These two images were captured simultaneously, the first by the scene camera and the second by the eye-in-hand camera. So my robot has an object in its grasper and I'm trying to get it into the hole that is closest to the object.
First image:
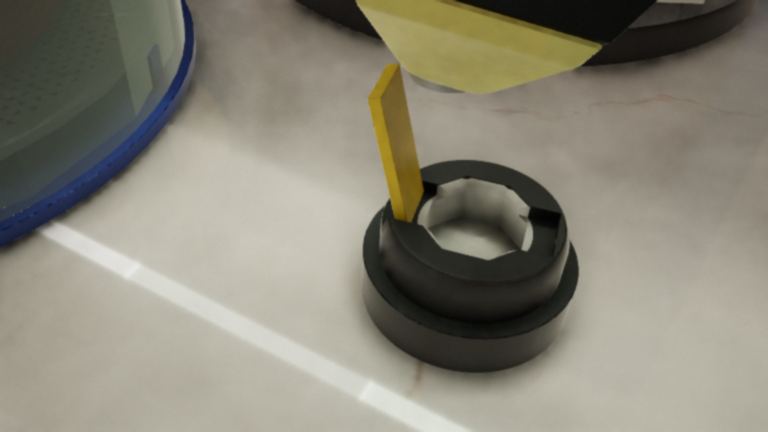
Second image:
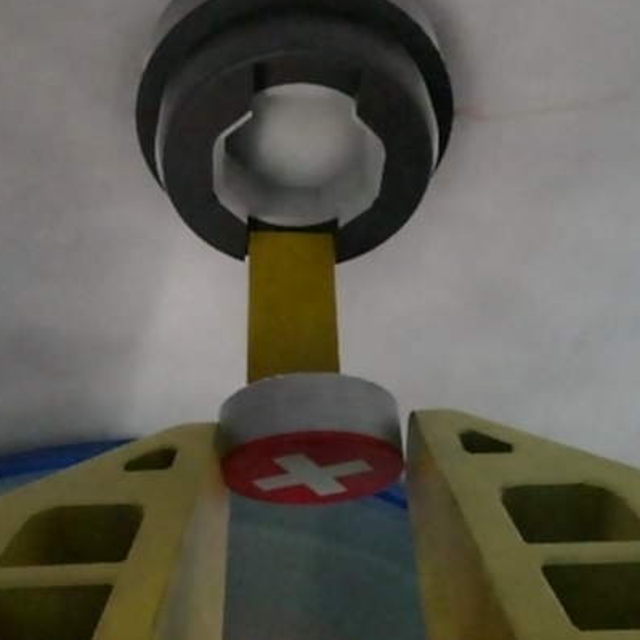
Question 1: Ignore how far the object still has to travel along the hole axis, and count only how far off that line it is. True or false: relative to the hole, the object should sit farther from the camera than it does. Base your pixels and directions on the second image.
False

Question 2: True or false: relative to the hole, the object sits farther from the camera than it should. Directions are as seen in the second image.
True

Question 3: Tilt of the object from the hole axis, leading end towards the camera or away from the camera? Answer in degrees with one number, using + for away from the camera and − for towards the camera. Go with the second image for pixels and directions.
-13

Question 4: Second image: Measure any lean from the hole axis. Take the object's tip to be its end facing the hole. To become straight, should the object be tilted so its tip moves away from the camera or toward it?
It should be tilted so its tip moves away from the camera.
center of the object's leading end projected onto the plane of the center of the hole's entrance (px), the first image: [443, 208]
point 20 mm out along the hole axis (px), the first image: [498, 148]
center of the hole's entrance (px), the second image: [299, 162]
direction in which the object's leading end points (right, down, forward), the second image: [-0.04, -0.80, 0.59]
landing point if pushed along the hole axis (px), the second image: [296, 213]
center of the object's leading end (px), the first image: [464, 63]
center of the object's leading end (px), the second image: [308, 411]
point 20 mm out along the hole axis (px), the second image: [305, 251]

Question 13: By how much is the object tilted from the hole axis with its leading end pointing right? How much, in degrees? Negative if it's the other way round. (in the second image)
1
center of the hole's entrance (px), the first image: [485, 217]
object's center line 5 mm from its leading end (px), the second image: [310, 450]
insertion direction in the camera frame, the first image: [-0.05, 0.73, 0.69]
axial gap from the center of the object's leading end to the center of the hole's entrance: 38.6 mm
